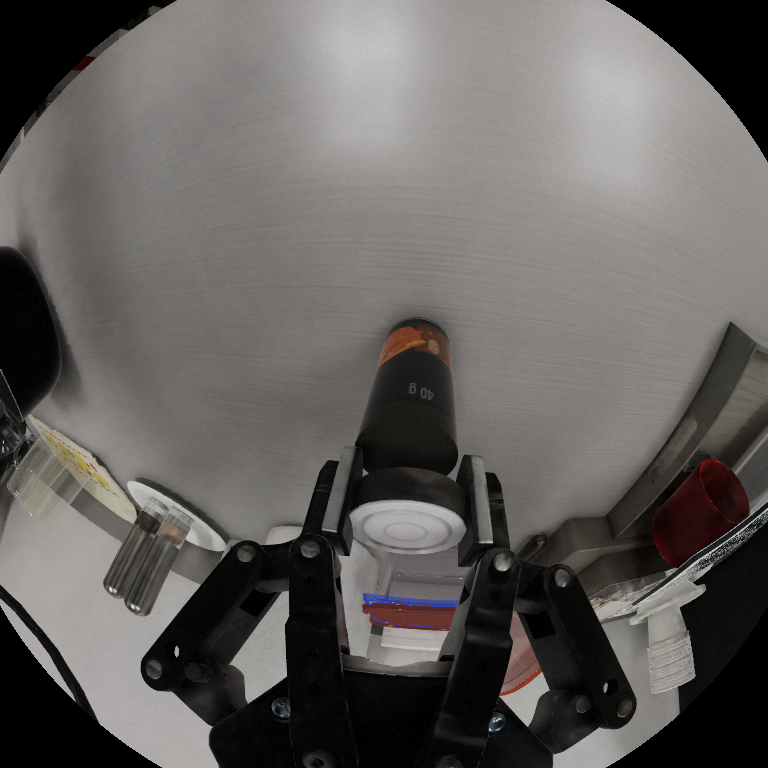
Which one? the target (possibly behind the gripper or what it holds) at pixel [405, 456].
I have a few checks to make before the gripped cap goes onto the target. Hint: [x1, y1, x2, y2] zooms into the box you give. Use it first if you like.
[350, 340, 580, 570]
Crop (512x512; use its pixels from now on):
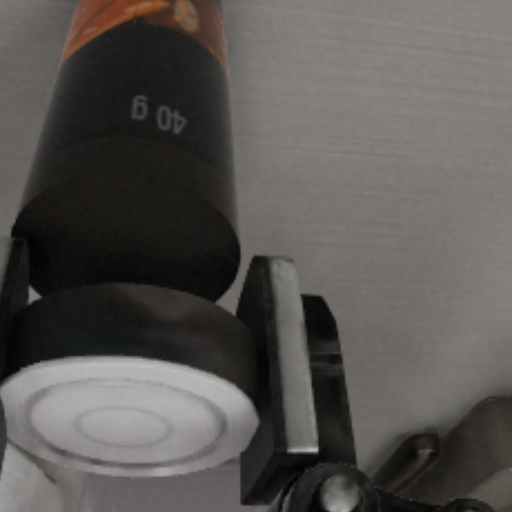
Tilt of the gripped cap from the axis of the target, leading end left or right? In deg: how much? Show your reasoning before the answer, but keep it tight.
Leading end at (130, 358)
10 mm back along its center line: (125, 413)
If it were straight, that would be at (124, 412)
The difference has a component of 1.1 px right
At about 6.59 px/mm, that's 1.1 / 6.59 = 0.2 mm
Its rear end leans asin(0.2 / 10) = 1° that way, so its leading end points left
Answer: 1° left
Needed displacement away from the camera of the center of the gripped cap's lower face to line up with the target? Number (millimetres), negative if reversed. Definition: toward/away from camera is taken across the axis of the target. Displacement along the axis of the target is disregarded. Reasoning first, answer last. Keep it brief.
Leading end at (130, 358), target at (124, 260)
Gap along the axis ≈ 17.7 mm
Pushed straight on, it lands at (138, 274)
Its miss has a component of 13.3 px away from the camera
Scale that way ≈ 3.6 px/mm
Offset = 13.3 / 3.6 = 3.7 mm
Answer: -3.7
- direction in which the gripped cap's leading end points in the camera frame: [0.12, -0.60, 0.79]
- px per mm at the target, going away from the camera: 3.7
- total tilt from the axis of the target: 1°
